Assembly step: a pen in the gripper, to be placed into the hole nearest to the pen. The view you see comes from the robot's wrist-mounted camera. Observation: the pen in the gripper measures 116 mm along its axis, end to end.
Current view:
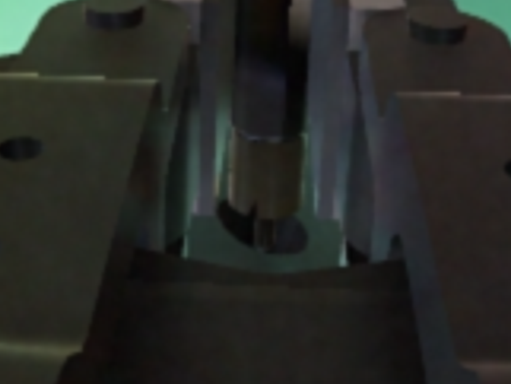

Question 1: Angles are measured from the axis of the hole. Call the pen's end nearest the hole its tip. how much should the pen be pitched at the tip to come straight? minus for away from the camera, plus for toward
-2.5°

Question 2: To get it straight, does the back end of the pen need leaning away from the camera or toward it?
Toward the camera

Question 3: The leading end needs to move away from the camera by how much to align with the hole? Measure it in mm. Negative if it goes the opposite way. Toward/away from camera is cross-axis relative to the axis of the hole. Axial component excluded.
7

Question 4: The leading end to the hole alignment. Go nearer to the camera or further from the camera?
further

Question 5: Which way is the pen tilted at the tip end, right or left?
Right

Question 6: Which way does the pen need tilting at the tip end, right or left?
Left
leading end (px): (263, 250)
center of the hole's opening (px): (262, 225)
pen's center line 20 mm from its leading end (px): (270, 111)
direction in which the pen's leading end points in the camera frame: [-0.05, 0.93, 0.36]
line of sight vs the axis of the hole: 57.2°
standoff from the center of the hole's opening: 1 mm
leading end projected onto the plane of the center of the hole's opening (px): (261, 254)
